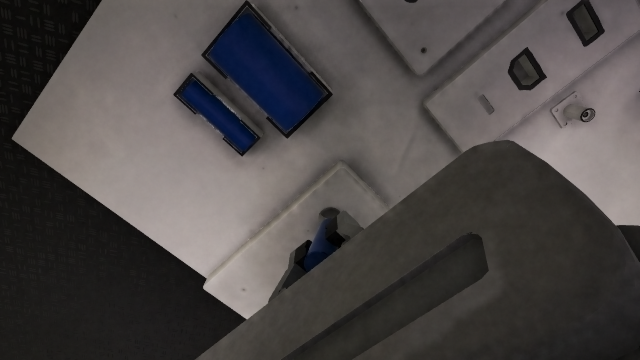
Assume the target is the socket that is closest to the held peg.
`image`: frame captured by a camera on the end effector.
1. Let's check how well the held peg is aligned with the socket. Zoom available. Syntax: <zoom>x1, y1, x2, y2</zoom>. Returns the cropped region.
<zoom>270, 180, 410, 320</zoom>
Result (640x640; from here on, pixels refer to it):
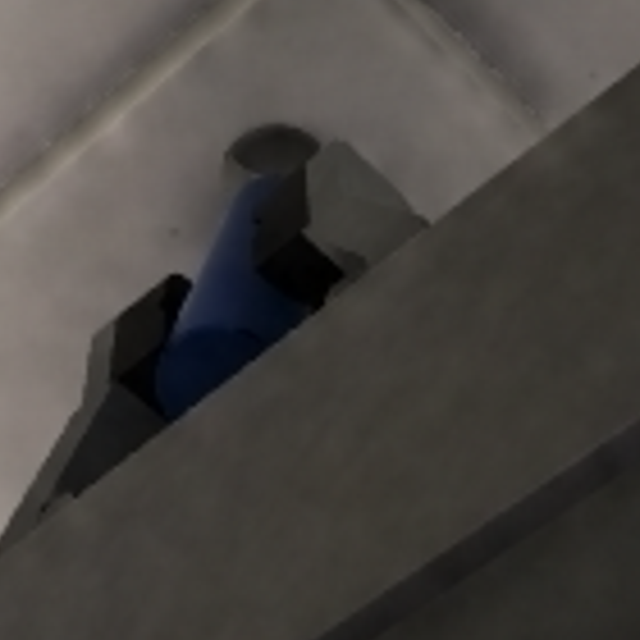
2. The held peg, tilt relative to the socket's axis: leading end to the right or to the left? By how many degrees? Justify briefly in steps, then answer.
Leading end at (279, 224)
30 mm back along its center line: (248, 315)
If it were straight, that would be at (286, 352)
The difference has a component of 36.2 px to the left
At about 7.82 px/mm, that's 36.2 / 7.82 = 4.6 mm
Its rear end leans asin(4.6 / 30) = 9° that way, so its leading end points to the right
Answer: right, 9°
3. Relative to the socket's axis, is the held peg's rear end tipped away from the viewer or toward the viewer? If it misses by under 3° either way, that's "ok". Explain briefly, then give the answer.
Leading end at (279, 224)
30 mm back along its center line: (248, 315)
If it were straight, that would be at (286, 352)
The difference has a component of 34.6 px toward the viewer
At about 6.41 px/mm, that's 34.6 / 6.41 = 5.4 mm
Its rear end leans asin(5.4 / 30) = 10° that way, so its leading end points away from the viewer
Answer: toward
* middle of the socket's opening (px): (276, 173)
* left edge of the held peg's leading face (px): (226, 223)
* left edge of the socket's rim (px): (221, 175)
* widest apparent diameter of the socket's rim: 108 px
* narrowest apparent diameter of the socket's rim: 93 px
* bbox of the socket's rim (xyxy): [222, 125, 330, 219]
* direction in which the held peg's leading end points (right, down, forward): [0.17, -0.23, 0.96]
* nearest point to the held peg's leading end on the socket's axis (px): (278, 213)
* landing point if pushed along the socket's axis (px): (277, 183)
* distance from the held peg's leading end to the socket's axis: 1.8 mm
